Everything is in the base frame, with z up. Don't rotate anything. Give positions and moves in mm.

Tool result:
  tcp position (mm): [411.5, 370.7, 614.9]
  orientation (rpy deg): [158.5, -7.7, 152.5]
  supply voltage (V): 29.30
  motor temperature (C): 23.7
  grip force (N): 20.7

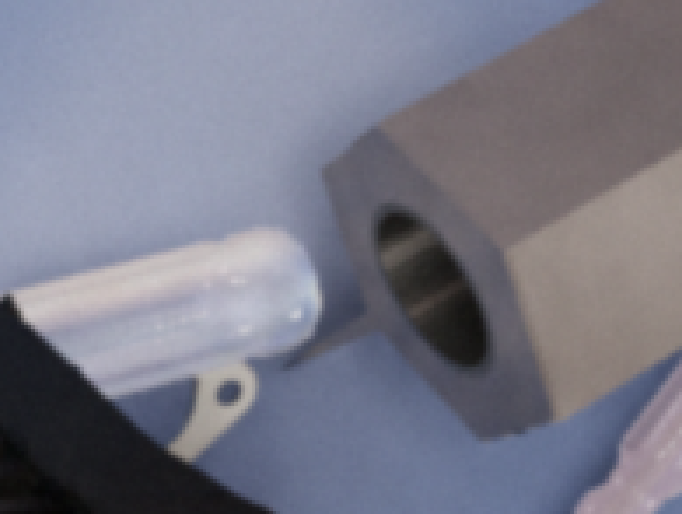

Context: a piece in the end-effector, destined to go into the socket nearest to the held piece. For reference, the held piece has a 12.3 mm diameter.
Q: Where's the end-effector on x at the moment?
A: 411.5 mm
